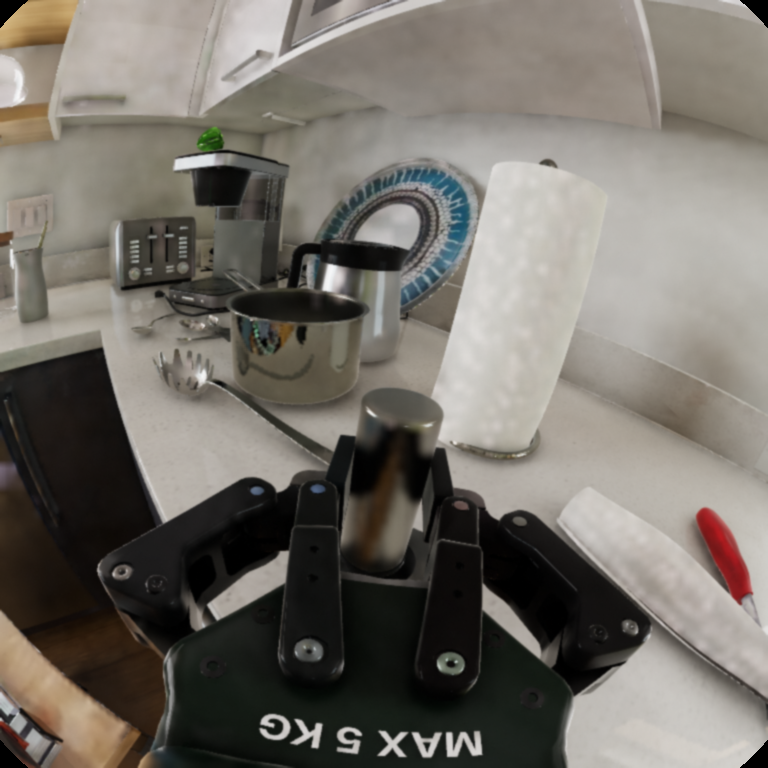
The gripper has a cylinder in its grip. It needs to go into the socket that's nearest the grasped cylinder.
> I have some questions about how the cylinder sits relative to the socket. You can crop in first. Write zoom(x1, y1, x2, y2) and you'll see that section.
zoom(220, 350, 530, 660)
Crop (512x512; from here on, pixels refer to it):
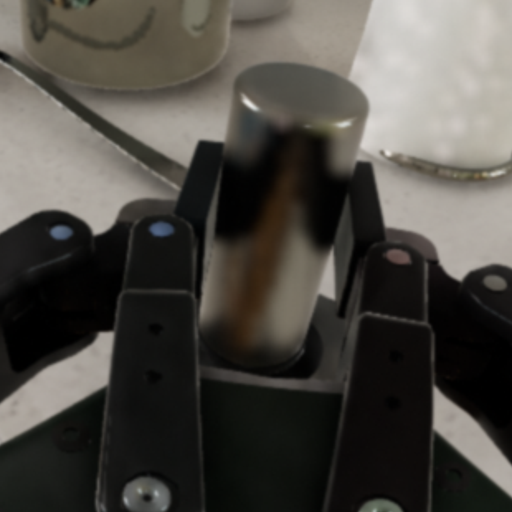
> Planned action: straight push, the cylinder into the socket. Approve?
Not yet. Tilt the cylinder's top 4° closer to the camera, pivoting on its bottom. Move the cylinder 5.8 mm right. Then guide it straight in.
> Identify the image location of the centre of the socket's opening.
(268, 344)
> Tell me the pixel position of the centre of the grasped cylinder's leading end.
(250, 334)
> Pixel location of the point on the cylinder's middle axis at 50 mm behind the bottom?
(279, 201)
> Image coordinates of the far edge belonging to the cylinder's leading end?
(258, 297)
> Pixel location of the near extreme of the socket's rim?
(259, 388)
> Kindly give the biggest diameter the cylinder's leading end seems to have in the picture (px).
111 px
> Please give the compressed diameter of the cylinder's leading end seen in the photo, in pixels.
79 px
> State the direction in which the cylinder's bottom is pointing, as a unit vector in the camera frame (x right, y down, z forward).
[-0.16, 0.92, 0.36]
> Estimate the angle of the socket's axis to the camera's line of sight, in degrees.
38°
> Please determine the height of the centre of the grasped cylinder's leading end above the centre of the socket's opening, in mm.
3.5 mm
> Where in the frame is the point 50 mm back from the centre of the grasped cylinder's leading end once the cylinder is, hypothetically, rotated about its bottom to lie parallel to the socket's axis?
(274, 208)
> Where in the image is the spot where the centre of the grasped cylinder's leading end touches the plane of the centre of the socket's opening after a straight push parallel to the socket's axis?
(249, 340)
